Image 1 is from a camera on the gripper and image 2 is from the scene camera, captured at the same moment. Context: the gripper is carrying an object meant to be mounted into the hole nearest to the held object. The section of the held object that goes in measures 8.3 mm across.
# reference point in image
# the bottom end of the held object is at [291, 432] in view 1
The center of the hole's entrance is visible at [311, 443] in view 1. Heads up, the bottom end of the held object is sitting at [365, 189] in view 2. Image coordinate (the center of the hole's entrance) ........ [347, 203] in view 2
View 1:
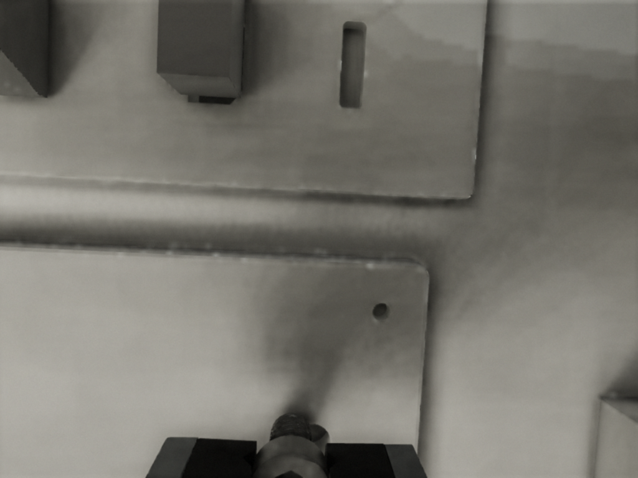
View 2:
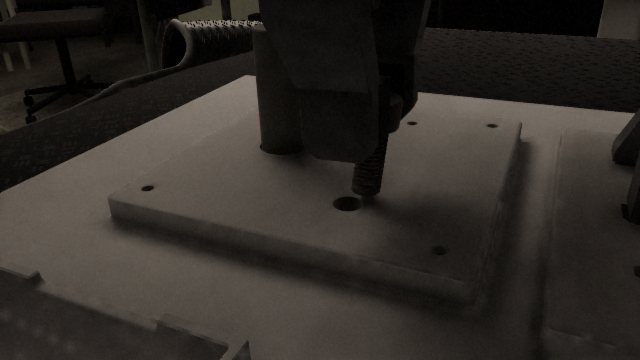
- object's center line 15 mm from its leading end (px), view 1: [290, 461]
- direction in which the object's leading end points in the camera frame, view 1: [-0.04, 0.04, 1.00]
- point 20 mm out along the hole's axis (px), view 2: [347, 138]
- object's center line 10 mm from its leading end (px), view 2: [370, 158]
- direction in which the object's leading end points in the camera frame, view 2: [-0.08, 0.87, 0.49]
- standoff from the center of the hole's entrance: 3.0 mm
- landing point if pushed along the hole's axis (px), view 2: [365, 198]
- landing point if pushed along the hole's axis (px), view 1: [291, 425]
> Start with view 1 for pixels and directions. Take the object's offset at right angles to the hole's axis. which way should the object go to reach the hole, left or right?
right
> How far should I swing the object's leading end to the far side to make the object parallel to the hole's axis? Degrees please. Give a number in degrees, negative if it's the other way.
-7
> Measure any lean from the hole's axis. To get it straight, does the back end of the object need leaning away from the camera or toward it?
Away from the camera
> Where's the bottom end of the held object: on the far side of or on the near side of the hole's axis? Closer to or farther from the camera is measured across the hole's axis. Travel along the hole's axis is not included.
near side
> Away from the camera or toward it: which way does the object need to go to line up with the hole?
away
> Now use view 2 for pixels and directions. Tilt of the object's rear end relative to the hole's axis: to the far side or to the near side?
near side
